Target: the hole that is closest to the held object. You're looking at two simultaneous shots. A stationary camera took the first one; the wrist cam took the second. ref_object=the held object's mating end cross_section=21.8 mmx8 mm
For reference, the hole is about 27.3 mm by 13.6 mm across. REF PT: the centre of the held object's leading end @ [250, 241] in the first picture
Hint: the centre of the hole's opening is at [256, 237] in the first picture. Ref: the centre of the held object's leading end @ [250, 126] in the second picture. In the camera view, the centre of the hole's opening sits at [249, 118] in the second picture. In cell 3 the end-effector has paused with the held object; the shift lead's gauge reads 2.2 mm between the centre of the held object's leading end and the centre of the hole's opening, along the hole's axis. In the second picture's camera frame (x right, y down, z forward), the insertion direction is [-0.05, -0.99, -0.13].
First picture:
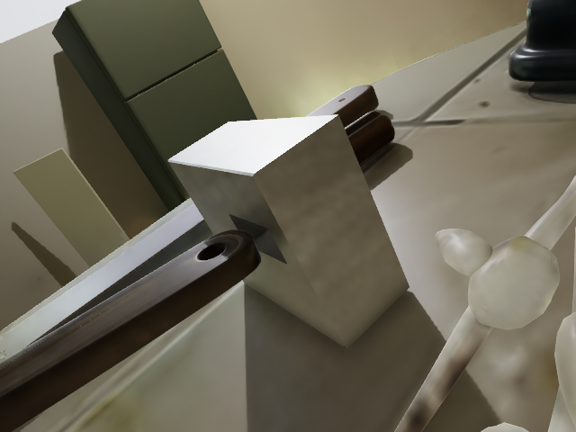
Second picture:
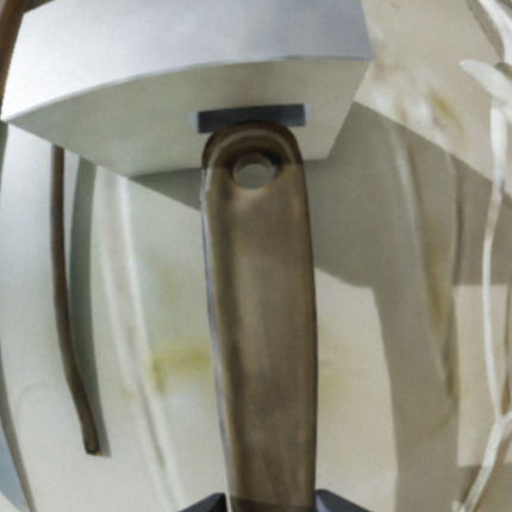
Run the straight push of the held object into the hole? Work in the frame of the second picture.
Not yet. Tilt the held object's tail end 6.3° farther from the camera, pivoting on its leading end. Then guide it straight in.
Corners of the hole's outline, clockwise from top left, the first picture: [228, 213], [267, 228], [288, 264], [246, 245]
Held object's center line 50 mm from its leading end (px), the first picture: [97, 336]
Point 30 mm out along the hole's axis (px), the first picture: [176, 298]
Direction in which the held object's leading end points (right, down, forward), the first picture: [0.78, -0.48, 0.41]
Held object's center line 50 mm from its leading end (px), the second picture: [261, 348]
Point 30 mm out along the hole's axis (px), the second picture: [254, 245]
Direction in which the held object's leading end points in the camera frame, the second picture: [-0.05, -1.00, -0.02]
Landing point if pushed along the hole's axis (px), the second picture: [250, 118]
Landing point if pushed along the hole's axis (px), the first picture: [256, 237]
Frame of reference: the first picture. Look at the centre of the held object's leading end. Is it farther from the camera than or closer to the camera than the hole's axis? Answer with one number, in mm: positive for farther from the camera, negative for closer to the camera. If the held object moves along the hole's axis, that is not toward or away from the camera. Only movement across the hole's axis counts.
0
